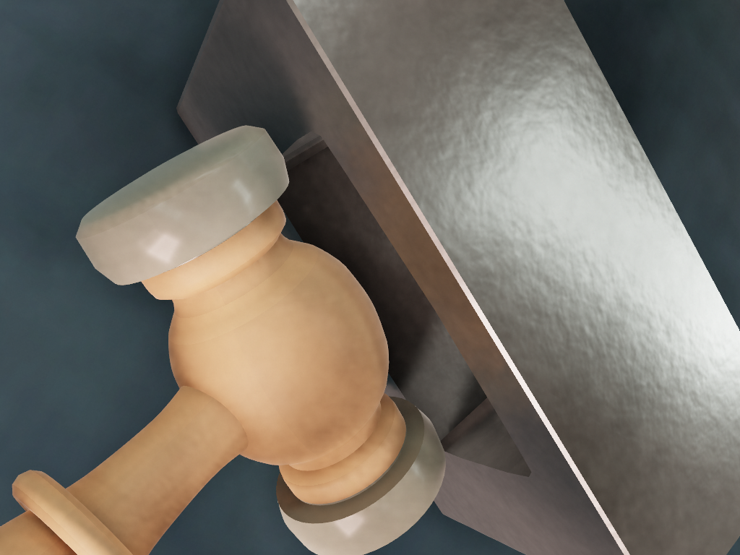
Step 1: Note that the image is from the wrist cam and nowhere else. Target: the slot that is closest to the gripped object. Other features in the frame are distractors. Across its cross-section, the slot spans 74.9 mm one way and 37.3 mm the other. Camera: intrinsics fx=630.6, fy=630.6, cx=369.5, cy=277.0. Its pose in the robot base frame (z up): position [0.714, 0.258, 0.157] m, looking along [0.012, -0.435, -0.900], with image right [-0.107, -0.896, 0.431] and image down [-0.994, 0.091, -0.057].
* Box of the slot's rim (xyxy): [259, 121, 542, 483]

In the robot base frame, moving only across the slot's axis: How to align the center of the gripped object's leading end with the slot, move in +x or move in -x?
-x
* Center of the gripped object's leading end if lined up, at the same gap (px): (370,329)
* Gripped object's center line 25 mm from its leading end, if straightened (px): (236,366)

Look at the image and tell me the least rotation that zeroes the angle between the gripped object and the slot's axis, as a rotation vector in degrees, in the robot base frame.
[-12, -6, -5]

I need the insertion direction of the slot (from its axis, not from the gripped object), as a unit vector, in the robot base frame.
[0.47, -0.88, 0.00]

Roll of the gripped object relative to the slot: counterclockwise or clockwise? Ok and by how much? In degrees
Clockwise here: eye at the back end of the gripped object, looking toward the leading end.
Clockwise, 14°

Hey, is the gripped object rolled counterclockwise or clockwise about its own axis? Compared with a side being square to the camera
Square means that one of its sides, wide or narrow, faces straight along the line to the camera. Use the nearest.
Clockwise
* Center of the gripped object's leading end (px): (342,288)

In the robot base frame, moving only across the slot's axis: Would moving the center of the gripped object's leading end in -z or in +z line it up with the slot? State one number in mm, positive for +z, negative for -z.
1.2
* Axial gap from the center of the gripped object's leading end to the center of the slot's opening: 4.7 mm
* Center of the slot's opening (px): (388,316)
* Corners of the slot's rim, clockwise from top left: (259,175), (317,121), (542,483), (437,450)

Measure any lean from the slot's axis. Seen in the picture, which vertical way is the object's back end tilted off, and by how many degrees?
Down, 8°

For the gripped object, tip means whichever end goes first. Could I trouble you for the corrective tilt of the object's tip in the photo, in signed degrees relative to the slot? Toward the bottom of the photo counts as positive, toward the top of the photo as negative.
+8°

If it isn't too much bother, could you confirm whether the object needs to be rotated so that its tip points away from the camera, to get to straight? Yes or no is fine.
No

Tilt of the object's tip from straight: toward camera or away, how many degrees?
Away, 12°
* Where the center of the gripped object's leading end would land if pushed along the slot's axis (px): (360,275)
